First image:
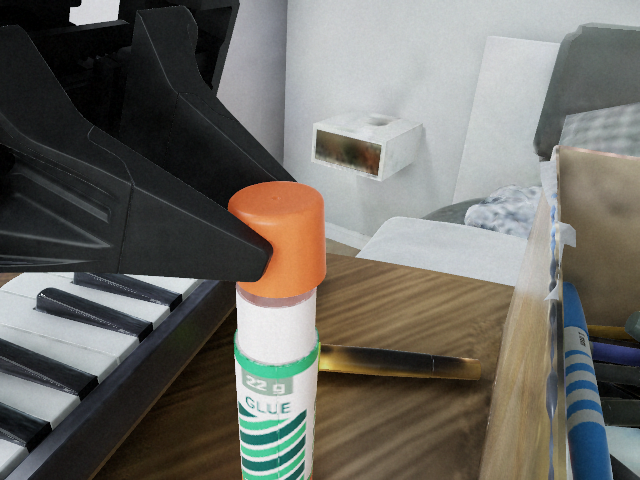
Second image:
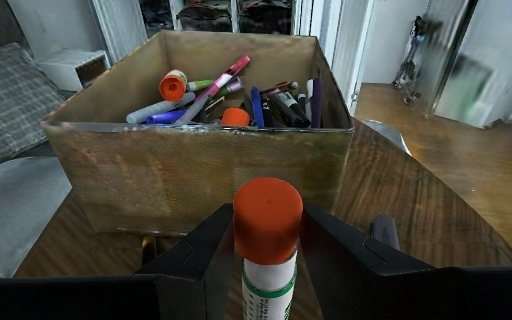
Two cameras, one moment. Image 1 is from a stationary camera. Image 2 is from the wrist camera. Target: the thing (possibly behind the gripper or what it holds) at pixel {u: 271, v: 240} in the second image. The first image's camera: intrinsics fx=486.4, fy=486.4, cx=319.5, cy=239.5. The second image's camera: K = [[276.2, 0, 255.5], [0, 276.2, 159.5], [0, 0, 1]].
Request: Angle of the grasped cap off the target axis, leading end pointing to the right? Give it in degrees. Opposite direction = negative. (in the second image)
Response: -0.8

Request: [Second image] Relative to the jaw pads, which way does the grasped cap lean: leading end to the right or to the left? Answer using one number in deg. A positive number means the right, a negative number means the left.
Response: 0.3

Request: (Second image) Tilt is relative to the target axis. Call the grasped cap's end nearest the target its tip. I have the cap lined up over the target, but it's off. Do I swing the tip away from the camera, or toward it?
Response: Toward the camera.

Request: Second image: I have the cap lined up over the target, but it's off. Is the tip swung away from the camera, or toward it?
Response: Away from the camera.

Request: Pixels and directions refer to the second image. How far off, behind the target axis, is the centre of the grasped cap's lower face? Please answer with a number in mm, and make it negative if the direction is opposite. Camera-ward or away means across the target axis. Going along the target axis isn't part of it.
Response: 0.1

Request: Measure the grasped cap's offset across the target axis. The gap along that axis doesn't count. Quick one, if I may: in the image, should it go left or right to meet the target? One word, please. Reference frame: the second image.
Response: right
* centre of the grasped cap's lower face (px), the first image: (281, 272)
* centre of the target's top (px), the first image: (276, 284)
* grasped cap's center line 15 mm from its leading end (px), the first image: (277, 225)
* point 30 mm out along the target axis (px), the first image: (275, 186)
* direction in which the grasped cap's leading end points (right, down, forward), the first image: [0.02, 0.88, 0.48]
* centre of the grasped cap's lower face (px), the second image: (265, 236)
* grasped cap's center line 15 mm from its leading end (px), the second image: (267, 214)
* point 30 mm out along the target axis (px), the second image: (274, 189)
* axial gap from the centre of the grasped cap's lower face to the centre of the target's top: 2.6 mm
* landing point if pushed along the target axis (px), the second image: (265, 240)
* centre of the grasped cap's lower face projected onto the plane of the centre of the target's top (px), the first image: (281, 279)
